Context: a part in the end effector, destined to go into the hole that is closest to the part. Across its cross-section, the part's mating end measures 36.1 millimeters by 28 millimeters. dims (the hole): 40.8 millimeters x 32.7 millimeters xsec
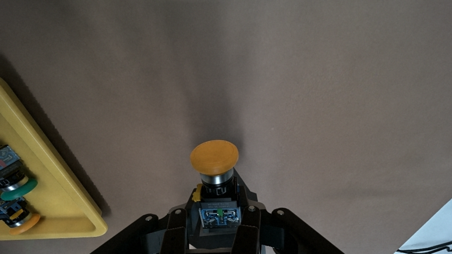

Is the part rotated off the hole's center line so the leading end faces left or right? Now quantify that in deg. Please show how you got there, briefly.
Leading end at (222, 214)
50 mm back along its center line: (217, 176)
If it were straight, that would be at (212, 180)
The difference has a component of 5.6 px right
At about 1.18 px/mm, that's 5.6 / 1.18 = 4.7 mm
Its rear end leans asin(4.7 / 50) = 5° that way, so its leading end points left
So: Left, 5°

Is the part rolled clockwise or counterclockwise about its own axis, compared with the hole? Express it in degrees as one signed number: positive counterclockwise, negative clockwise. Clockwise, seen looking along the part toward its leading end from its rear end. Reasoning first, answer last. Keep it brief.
Across its leading end, its midline runs from (205, 214) to (240, 213)
Matched to the hole, that would run from (205, 215) to (240, 213)
So it's rolled about 1° clockwise
So: -1

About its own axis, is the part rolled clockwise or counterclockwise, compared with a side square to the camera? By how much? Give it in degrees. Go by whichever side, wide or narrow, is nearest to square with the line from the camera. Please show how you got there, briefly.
Across its leading end, its midline runs from (205, 214) to (240, 213)
Square to the camera, that would run from (205, 217) to (240, 211)
So it's rolled about 10° clockwise
So: Clockwise, 10°

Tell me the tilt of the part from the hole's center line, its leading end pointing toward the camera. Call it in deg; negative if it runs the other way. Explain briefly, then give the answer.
If it were straight, the part would be seen about 33° from end-on
It's seen about 36° from end-on
Its rear end leans 36 - 33 = 3° away from the camera, so its leading end points toward the camera
So: +3

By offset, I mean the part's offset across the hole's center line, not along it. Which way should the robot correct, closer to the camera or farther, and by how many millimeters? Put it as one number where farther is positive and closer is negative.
+3.0 mm

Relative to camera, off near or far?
Near
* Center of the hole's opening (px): (224, 214)
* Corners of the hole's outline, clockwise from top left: (206, 202), (242, 198), (245, 229), (202, 233)
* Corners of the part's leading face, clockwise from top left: (207, 202), (240, 201), (241, 228), (203, 228)
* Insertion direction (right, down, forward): [0.16, 0.86, 0.49]
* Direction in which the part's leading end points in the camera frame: [0.09, 0.90, 0.43]
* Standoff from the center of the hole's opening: 5.5 mm
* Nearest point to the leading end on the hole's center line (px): (223, 211)
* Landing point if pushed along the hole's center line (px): (223, 217)
